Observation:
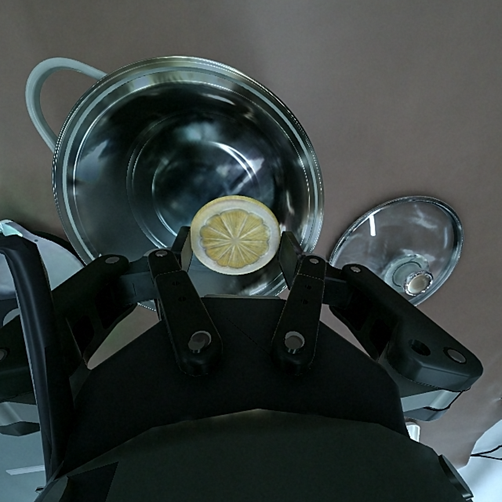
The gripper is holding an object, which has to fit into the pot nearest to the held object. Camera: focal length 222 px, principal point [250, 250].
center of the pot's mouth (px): [198, 218]
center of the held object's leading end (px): [235, 237]
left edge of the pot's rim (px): [77, 188]
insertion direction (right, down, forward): [-0.07, -0.44, 0.89]
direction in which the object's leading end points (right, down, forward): [-0.06, -0.58, 0.81]
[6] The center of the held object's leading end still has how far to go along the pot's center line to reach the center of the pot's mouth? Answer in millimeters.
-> Hard to tell from this far: about 70 to 94 mm. A closer look would help.
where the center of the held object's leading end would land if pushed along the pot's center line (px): [234, 207]
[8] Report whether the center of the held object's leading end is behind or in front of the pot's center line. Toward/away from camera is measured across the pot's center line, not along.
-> in front
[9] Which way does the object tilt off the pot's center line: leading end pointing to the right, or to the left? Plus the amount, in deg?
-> left, 2 degrees
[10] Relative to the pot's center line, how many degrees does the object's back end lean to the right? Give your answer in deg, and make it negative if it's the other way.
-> 2
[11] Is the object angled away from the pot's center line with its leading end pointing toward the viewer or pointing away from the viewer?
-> toward
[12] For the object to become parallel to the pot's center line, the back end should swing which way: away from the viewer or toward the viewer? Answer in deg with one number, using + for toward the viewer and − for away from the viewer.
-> 9
